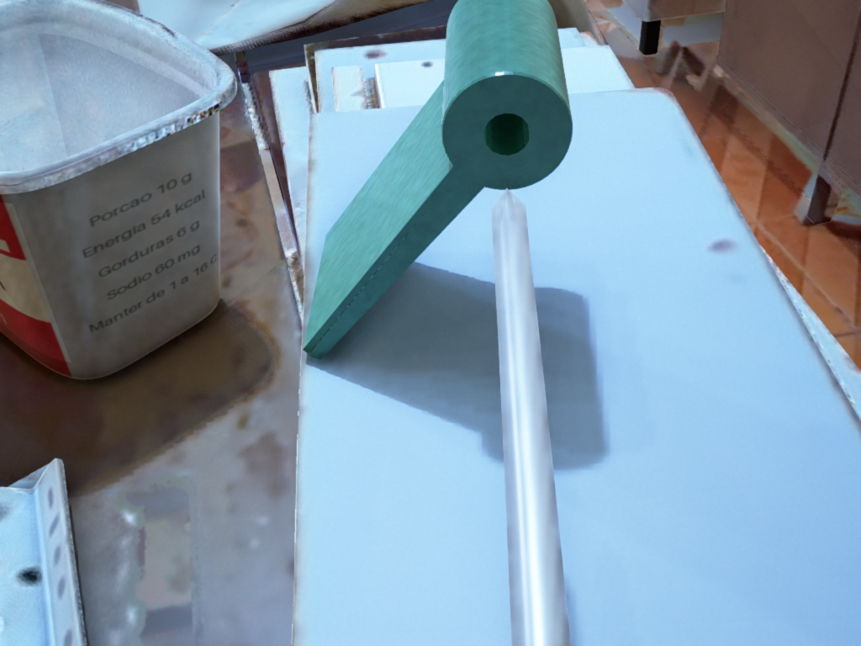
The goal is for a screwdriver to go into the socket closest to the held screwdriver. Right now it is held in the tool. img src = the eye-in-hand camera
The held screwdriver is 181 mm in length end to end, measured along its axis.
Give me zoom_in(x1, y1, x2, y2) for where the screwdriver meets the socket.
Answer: zoom_in(290, 60, 660, 430)
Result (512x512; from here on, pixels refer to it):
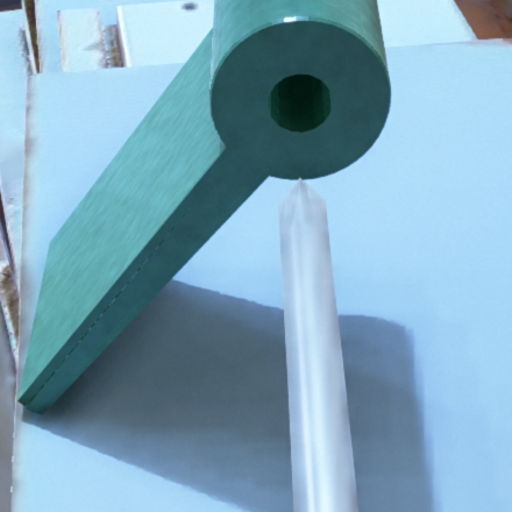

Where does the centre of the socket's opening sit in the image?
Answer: (300,103)

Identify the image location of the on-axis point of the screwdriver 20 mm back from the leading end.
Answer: (307,285)

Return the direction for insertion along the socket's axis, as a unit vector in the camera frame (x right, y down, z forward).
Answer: [0.03, -0.63, 0.77]

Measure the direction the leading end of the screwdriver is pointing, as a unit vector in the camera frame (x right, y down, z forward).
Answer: [0.03, -0.60, 0.80]

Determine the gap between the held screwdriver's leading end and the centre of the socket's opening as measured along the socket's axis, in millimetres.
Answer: 22.6

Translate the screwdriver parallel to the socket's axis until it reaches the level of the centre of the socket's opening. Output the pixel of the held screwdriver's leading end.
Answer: (295,79)

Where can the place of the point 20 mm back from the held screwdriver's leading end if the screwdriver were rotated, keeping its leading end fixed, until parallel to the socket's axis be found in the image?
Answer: (305,293)

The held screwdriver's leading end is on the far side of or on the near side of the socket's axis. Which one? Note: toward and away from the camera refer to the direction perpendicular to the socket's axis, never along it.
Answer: Near side

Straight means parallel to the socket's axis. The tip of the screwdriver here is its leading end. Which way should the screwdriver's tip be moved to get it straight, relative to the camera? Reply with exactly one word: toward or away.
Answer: toward
